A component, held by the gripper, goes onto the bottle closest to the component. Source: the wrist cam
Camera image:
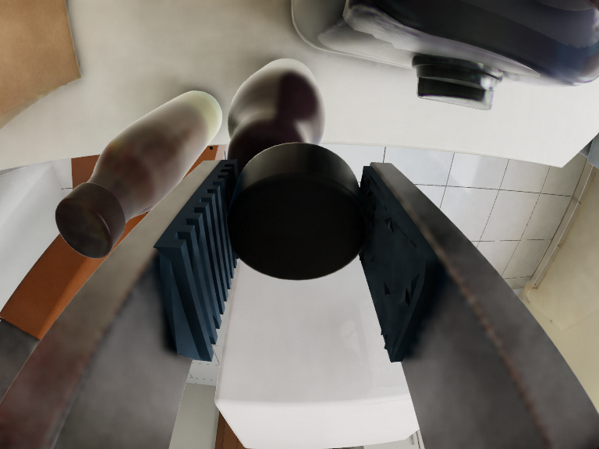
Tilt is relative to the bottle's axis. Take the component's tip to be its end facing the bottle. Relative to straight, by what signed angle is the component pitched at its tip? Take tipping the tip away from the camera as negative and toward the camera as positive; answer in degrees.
+6°
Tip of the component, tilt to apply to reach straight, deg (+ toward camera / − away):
-6°
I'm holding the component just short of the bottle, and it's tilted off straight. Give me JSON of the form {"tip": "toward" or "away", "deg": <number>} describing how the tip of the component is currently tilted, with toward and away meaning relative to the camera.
{"tip": "toward", "deg": 6}
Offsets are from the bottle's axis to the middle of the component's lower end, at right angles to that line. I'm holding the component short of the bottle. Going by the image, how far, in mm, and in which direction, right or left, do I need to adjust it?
9.8 mm, left
